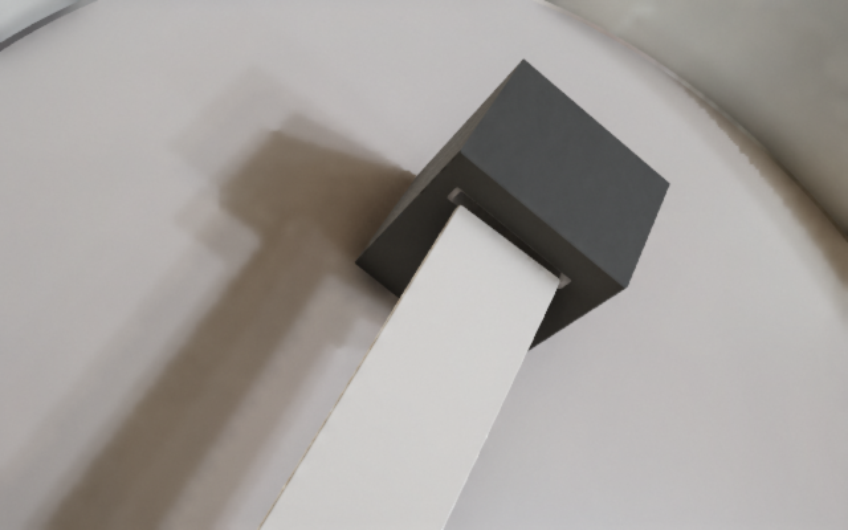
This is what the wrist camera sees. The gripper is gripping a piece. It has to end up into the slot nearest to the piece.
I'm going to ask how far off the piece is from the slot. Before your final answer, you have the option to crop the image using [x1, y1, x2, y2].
[240, 20, 750, 530]
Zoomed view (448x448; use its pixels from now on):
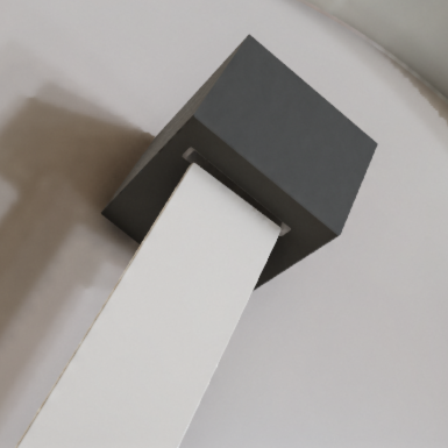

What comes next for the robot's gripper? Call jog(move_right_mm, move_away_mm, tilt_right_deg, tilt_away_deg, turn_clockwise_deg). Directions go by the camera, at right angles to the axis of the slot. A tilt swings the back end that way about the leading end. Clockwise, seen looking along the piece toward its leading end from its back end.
jog(-0.6, -0.7, -1, -2, 1)

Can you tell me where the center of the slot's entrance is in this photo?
(236, 192)

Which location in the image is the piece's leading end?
(236, 196)

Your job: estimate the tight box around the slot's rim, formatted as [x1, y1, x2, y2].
[185, 149, 287, 233]

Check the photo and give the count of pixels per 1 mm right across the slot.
3.0

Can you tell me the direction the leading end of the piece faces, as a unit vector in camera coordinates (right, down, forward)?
[0.42, -0.68, 0.61]

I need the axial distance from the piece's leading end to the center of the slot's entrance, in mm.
0.9

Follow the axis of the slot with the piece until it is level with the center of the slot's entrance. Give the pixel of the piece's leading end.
(237, 194)

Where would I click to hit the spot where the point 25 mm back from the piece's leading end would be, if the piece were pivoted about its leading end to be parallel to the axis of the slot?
(208, 246)
